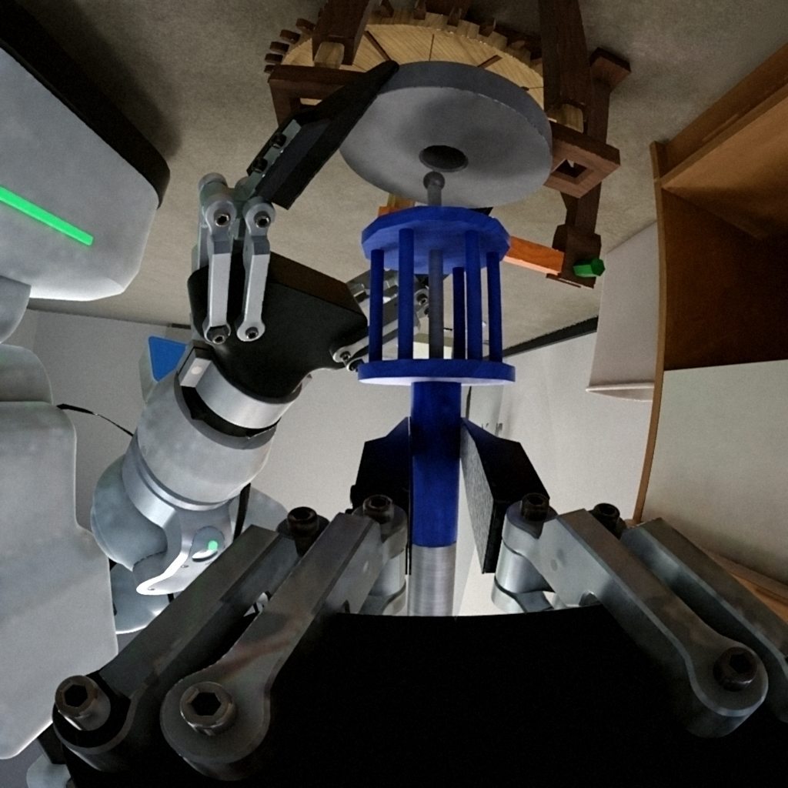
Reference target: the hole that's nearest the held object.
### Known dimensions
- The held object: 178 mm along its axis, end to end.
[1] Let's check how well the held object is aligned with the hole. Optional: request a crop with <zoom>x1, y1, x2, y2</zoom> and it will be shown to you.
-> <zoom>360, 150, 510, 300</zoom>
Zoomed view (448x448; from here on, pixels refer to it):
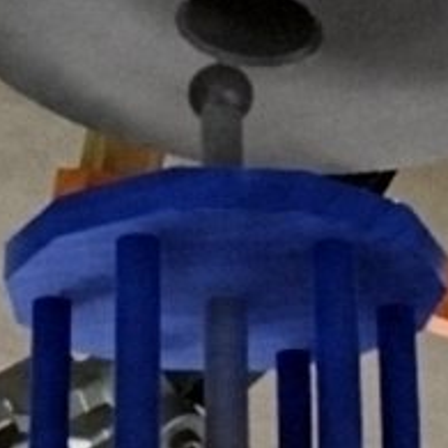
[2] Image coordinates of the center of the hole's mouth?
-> (249, 27)
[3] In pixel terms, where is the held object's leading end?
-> (219, 67)
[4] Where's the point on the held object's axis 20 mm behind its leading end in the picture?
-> (223, 210)
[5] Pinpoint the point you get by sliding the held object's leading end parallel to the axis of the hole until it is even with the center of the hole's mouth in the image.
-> (227, 16)
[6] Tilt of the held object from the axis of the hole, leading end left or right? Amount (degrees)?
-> 8° left
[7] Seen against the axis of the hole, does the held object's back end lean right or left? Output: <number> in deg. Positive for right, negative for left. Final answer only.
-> 8
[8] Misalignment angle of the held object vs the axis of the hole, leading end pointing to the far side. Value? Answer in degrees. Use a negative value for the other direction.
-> 0
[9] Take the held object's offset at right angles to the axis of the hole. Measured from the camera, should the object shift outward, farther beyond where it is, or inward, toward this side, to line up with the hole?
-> Outward
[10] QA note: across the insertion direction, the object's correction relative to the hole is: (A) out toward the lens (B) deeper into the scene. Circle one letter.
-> B
